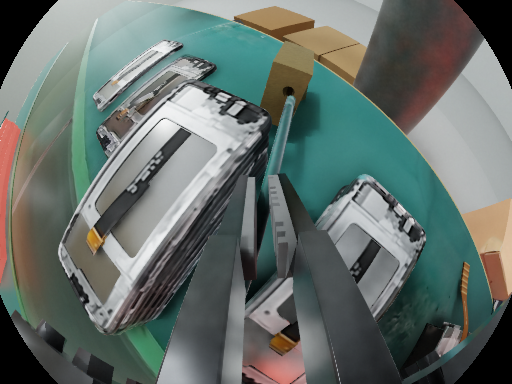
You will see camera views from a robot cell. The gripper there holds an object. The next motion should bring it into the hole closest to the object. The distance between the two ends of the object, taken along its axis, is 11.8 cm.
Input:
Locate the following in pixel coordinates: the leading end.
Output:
(291, 98)
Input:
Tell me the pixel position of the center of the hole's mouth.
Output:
(288, 92)
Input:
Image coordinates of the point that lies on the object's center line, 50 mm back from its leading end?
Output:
(275, 165)
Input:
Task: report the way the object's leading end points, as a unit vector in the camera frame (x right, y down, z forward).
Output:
[0.26, -0.89, 0.37]
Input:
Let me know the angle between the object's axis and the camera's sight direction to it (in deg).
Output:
38.1°
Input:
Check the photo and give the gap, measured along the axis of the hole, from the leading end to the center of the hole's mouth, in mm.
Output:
4.3 mm
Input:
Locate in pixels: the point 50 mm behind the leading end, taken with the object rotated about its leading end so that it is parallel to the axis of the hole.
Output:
(276, 158)
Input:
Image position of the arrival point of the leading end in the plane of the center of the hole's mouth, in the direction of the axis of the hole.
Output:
(292, 95)
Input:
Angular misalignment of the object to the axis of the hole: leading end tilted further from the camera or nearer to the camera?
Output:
nearer
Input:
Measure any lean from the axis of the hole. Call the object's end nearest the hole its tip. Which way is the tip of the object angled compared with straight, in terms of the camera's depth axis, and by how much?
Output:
Toward the camera, 6.3°
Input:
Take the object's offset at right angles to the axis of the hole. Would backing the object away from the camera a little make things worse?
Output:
Yes
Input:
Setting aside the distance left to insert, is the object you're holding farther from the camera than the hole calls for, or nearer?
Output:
Farther
